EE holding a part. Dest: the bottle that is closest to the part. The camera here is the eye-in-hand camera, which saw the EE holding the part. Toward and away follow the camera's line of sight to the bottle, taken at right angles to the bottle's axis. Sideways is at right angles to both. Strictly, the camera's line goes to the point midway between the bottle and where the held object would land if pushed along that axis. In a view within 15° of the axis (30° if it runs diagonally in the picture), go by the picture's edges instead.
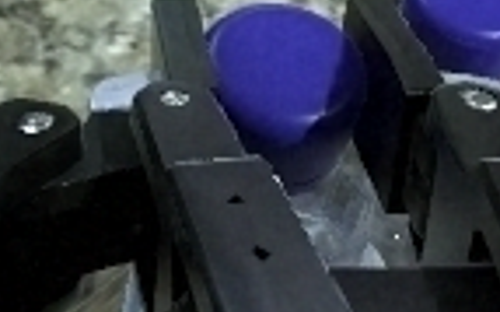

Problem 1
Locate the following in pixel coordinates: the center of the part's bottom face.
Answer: [263, 130]
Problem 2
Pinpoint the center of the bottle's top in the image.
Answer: [313, 202]
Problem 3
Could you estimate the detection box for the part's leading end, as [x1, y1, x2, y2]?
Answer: [184, 68, 343, 199]
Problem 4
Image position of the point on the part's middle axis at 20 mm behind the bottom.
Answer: [283, 60]
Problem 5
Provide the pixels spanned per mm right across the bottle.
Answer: 5.5
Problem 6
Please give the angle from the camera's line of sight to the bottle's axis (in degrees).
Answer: 37 degrees
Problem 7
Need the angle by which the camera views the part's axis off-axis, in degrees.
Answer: 37 degrees
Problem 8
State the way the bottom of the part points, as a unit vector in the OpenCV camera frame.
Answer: [-0.05, 0.64, 0.77]
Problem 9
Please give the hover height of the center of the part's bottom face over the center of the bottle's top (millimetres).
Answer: 11.9 mm
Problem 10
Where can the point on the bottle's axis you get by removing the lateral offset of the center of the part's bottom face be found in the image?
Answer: [327, 164]
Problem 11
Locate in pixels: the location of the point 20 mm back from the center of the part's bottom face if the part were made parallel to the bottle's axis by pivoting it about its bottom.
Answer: [283, 54]
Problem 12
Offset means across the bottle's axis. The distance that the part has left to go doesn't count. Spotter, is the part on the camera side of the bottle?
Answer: No
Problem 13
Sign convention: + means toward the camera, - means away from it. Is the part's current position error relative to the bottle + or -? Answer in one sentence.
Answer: The error is -.
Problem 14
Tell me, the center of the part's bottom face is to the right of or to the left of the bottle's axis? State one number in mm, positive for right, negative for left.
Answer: -12.4
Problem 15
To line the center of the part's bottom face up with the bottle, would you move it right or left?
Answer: Right
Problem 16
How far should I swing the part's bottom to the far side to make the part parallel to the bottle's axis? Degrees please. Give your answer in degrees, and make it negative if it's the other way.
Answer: -3
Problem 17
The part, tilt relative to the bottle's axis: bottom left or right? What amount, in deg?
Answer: Left, 1 degree
